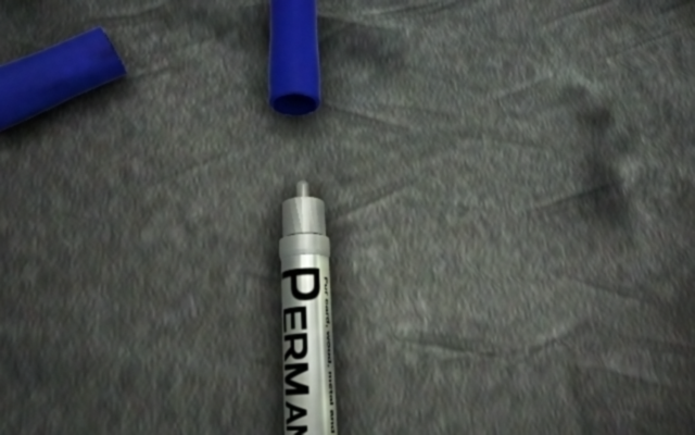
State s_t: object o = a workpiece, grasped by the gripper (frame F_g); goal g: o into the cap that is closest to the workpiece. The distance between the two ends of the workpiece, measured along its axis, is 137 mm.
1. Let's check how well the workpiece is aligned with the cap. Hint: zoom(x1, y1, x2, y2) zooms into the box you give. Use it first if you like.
zoom(160, 30, 460, 330)
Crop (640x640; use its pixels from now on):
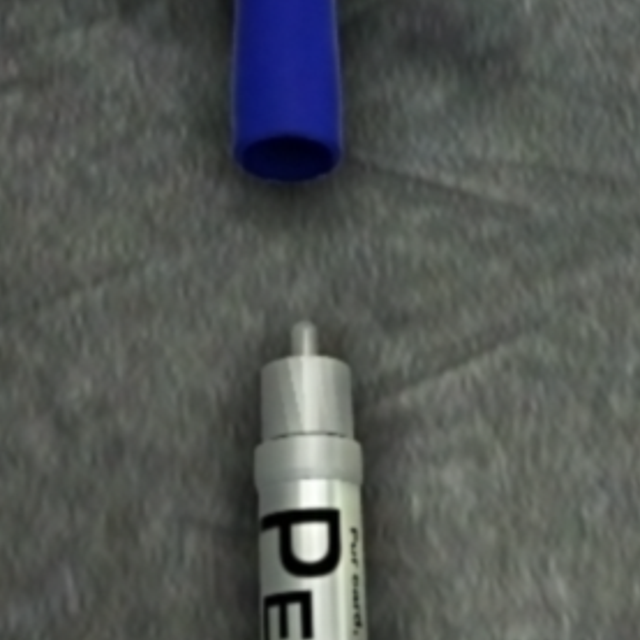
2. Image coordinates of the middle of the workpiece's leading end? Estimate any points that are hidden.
(303, 321)
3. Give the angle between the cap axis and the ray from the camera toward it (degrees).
62.3°
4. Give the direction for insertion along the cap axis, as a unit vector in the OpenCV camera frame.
[-0.04, -0.96, 0.26]
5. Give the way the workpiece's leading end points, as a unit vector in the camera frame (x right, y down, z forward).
[-0.06, -0.95, 0.31]
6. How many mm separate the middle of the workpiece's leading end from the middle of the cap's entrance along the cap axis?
26.0 mm
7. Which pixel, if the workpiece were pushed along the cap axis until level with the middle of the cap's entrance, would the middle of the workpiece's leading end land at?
(300, 159)
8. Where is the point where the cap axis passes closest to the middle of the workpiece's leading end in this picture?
(290, 321)
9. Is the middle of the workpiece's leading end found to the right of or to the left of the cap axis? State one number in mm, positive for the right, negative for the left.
+2.0
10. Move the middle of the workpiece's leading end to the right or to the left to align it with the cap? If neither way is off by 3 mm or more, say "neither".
neither
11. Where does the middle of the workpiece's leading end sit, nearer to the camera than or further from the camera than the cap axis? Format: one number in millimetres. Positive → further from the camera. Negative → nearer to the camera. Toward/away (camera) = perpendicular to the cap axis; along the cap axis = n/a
+0.1
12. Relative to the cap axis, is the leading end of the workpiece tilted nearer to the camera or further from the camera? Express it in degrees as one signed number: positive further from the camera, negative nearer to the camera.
+3.1
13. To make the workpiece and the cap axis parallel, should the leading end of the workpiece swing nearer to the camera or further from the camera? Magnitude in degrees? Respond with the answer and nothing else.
nearer, 3.1°
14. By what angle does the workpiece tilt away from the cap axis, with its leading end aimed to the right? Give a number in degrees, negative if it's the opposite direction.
-0.7
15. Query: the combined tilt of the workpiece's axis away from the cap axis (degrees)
3.2°
